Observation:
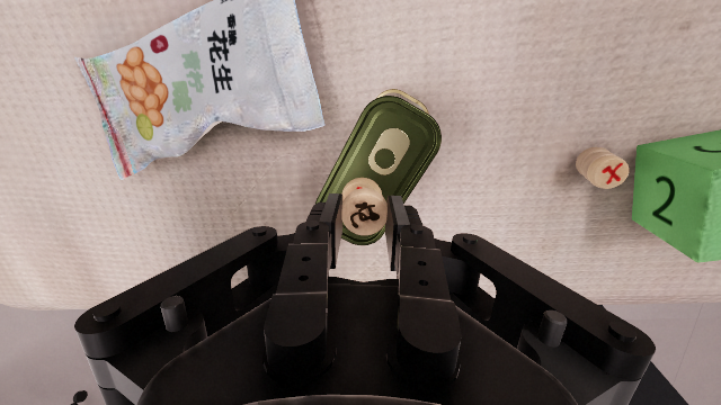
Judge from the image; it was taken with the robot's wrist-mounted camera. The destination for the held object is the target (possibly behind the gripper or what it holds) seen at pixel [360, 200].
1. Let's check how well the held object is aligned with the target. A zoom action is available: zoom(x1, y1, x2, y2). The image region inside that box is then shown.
zoom(300, 150, 420, 270)
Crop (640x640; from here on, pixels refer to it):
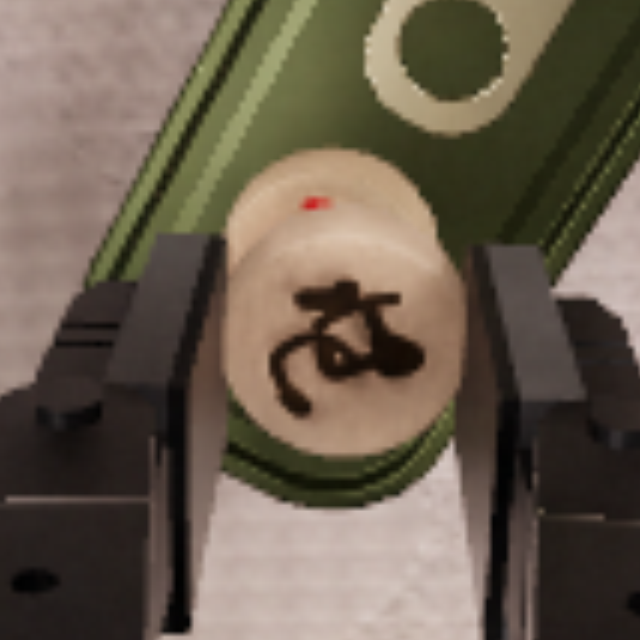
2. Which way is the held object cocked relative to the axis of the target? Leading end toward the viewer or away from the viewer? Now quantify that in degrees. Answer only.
away, 3 degrees
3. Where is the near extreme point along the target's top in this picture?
[354, 177]
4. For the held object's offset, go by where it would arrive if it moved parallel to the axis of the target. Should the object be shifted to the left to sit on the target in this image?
Yes
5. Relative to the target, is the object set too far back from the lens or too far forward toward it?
Too far forward toward the lens, 4.3 mm.
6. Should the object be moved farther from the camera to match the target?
Yes
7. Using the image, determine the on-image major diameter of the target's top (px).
209 px
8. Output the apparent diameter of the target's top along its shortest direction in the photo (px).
191 px
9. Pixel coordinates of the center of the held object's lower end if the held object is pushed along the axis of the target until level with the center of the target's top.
[363, 246]
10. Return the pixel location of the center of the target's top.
[325, 272]
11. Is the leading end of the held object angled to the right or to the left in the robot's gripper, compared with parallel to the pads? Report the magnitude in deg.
0 degrees
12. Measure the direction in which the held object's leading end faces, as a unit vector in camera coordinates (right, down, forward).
[0.02, -0.36, 0.93]
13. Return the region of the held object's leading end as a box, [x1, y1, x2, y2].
[227, 200, 462, 417]
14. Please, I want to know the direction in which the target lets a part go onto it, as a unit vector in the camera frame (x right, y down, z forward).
[0.13, -0.38, 0.92]
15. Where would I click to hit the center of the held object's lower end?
[344, 311]
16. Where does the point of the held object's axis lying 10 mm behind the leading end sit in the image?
[343, 351]
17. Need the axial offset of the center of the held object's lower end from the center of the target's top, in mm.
18.3 mm
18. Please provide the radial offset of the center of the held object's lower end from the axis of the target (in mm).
5.4 mm
